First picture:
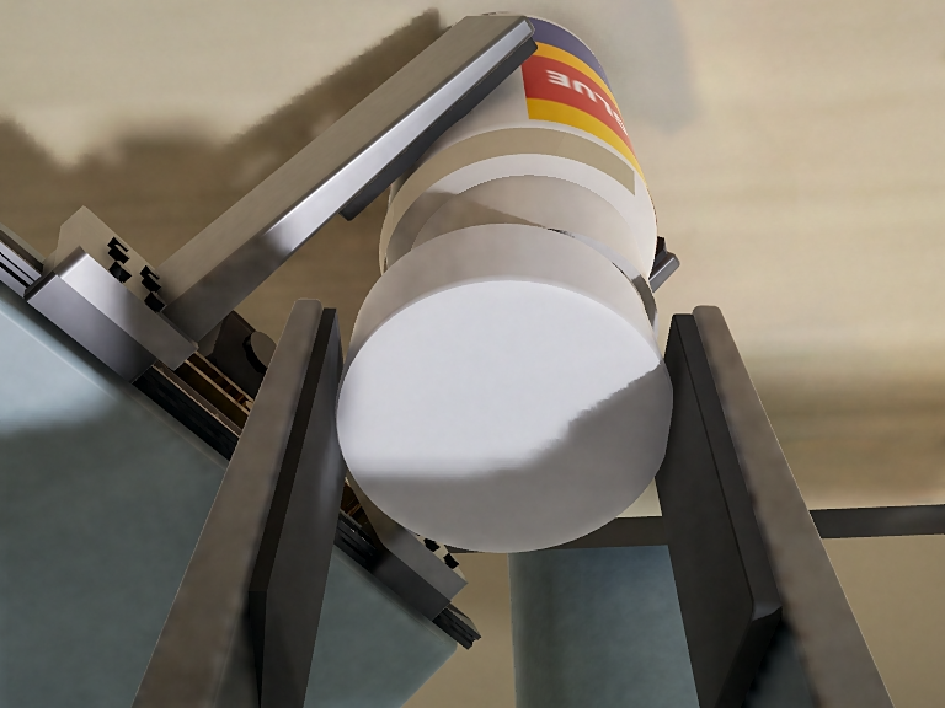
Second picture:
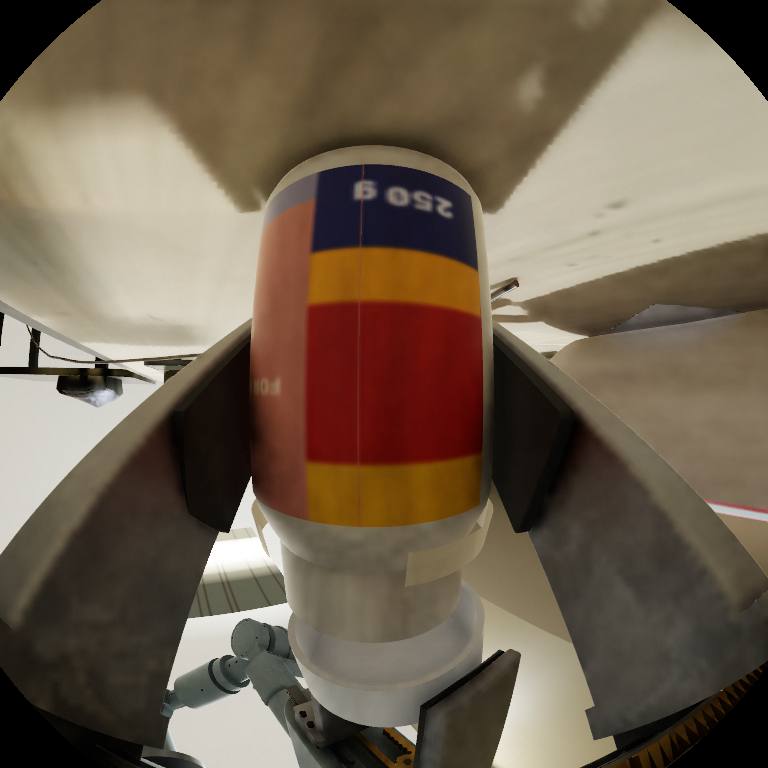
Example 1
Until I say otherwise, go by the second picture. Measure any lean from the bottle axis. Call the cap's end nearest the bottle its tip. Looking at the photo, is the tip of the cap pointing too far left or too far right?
It's pointing too far left.

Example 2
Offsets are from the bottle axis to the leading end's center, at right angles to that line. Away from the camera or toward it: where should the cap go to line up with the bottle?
Away from it

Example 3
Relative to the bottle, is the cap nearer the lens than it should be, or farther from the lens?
Nearer

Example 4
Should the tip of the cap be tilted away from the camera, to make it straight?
Yes

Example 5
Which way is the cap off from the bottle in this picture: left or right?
right
